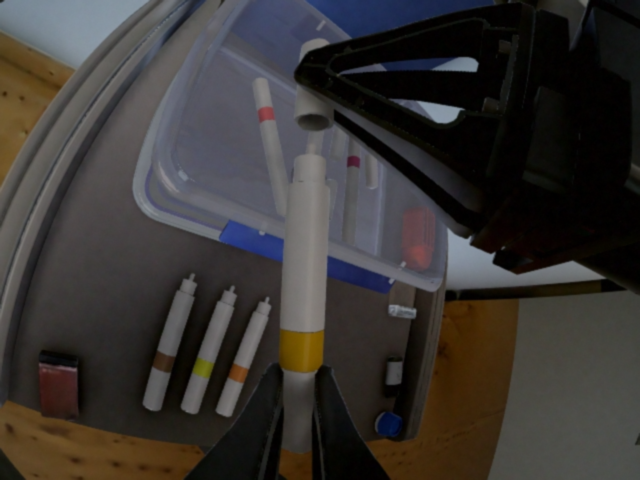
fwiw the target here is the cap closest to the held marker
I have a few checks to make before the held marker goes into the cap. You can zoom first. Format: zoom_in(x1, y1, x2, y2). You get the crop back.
zoom_in(230, 100, 390, 260)
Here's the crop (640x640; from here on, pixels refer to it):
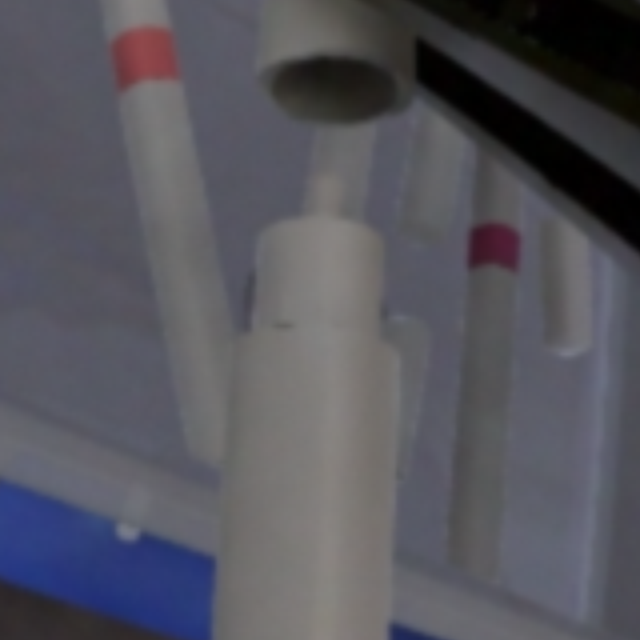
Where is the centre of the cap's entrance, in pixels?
(335, 90)
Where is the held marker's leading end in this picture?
(325, 172)
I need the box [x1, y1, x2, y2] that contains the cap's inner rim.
[271, 56, 398, 121]
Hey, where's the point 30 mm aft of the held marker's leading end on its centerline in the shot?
(306, 526)
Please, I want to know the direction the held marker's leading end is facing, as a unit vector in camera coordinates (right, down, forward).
[0.04, -0.99, 0.12]
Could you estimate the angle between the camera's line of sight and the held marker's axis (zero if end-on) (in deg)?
65.4 degrees
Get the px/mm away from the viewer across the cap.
6.0
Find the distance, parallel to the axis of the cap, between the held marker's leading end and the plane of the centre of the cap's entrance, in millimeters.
8.0 mm
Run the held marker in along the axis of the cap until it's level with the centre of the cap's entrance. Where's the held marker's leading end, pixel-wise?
(329, 92)
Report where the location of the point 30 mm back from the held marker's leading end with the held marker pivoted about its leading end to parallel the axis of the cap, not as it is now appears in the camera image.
(308, 522)
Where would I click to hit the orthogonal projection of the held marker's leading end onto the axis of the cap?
(330, 171)
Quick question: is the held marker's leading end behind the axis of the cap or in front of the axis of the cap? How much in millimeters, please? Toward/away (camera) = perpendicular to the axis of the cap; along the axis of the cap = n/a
Behind, 0.3 mm
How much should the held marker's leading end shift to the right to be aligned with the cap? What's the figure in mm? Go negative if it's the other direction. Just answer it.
+0.4
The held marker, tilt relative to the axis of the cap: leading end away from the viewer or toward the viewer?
Toward
